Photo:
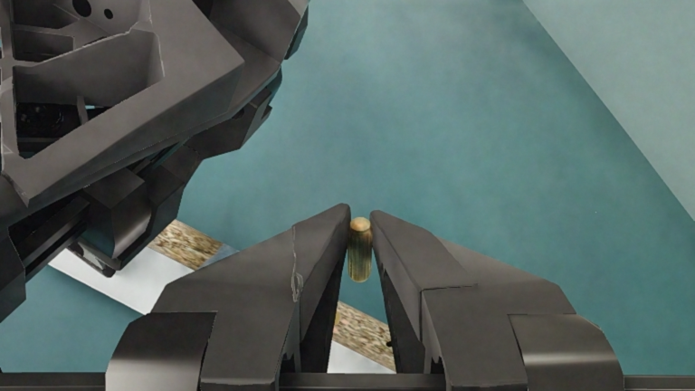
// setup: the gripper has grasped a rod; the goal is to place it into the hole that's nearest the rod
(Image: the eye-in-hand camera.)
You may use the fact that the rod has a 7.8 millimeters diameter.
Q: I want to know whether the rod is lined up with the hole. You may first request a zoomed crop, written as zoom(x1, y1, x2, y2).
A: zoom(270, 190, 430, 350)
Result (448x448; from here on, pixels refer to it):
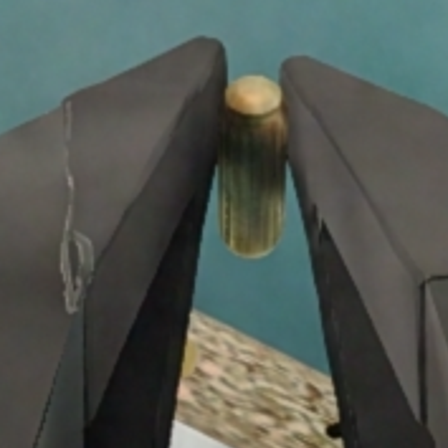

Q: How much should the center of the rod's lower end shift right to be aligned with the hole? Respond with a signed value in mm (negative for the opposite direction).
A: -4.9

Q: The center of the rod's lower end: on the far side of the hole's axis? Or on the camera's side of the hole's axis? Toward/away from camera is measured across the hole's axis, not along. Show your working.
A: Leading end at [250, 239], hole at [165, 353]
Gap along the axis ≈ 20.0 mm
Pushed straight in, it lands at [216, 326]
Its miss has a component of 43.5 px away from the camera
Scale that way ≈ 6.76 px/mm
Offset = 43.5 / 6.76 = 6.4 mm
Final answer: far side

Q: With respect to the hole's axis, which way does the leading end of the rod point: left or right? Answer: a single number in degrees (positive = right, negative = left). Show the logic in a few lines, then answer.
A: Leading end at [250, 239]
20 mm back along its center line: [252, 124]
If it were straight, that would be at [291, 135]
The difference has a component of 40.4 px left
At about 9.14 px/mm, that's 40.4 / 9.14 = 4.4 mm
Its back end leans asin(4.4 / 20) = 13° that way, so its leading end points right
Final answer: 13
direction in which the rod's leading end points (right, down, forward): [0.01, 0.74, 0.68]
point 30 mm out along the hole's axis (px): [214, 216]
